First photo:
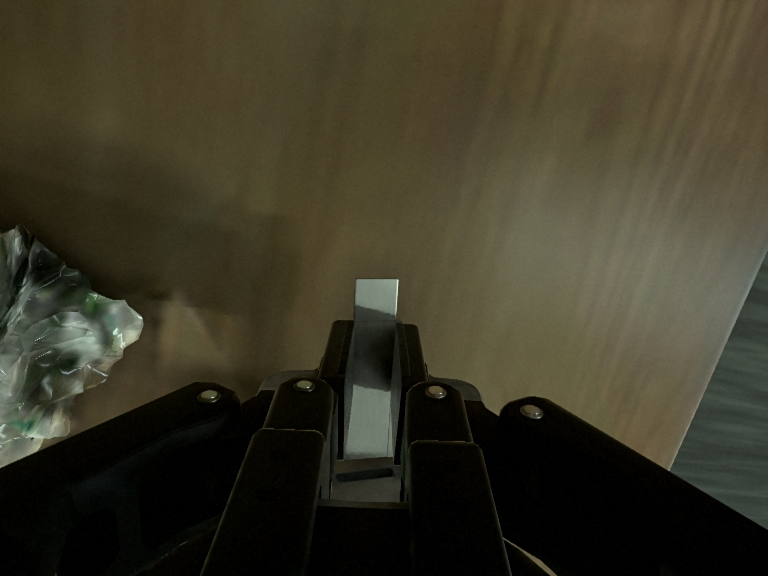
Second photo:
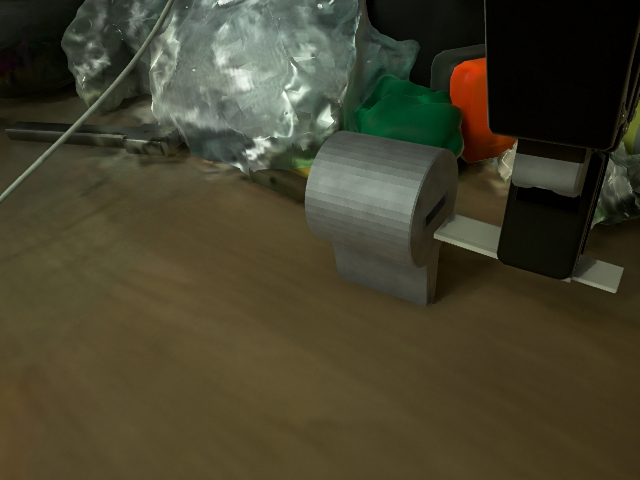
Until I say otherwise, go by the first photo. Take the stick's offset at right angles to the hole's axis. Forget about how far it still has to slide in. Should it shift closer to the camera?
Yes

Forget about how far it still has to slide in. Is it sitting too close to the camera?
No

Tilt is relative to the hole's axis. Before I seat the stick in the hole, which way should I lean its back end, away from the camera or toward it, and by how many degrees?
Toward the camera, by 3 degrees.

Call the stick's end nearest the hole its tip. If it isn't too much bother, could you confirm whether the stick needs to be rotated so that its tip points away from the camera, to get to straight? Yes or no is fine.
Yes

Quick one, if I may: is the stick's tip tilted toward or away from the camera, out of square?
Toward

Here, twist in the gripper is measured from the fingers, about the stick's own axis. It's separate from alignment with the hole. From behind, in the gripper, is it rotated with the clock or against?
against
